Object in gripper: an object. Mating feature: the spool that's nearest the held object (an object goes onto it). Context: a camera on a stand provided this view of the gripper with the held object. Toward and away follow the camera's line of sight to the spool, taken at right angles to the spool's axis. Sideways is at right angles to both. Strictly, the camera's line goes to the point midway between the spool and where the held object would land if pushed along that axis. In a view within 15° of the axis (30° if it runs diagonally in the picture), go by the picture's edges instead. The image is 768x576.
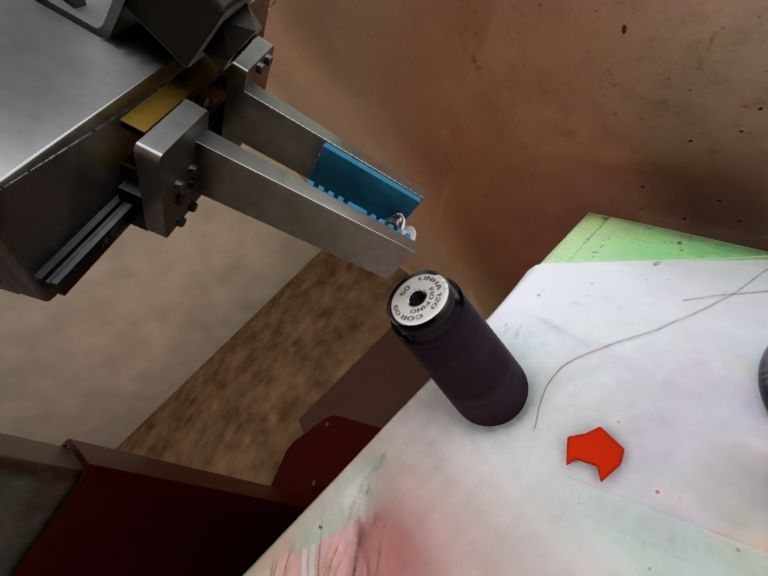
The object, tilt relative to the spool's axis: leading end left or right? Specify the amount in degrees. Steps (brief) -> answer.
Leading end at (398, 245)
10 mm back along its center line: (384, 231)
If it were straight, that would be at (388, 230)
The difference has a component of 3.7 px left
At about 2.24 px/mm, that's 3.7 / 2.24 = 1.7 mm
Its back end leans asin(1.7 / 10) = 10° that way, so its leading end points right
Answer: right, 10°
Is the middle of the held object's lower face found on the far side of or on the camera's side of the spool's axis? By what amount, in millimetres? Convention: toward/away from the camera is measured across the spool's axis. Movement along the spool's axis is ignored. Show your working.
Leading end at (398, 245), spool at (416, 297)
Gap along the axis ≈ 16.5 mm
Pushed straight on, it lands at (415, 266)
Its miss has a component of 25.1 px away from the camera
Scale that way ≈ 1.4 px/mm
Offset = 25.1 / 1.4 = 17.9 mm
Answer: far side, 17.9 mm
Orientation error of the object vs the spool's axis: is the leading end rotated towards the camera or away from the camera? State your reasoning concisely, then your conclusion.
Leading end at (398, 245)
10 mm back along its center line: (384, 231)
If it were straight, that would be at (388, 230)
The difference has a component of 1.4 px away from the camera
At about 1.18 px/mm, that's 1.4 / 1.18 = 1.2 mm
Its back end leans asin(1.2 / 10) = 7° that way, so its leading end points towards the camera
Answer: towards
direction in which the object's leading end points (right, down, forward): [0.68, 0.53, 0.51]
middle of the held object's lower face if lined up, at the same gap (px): (399, 275)
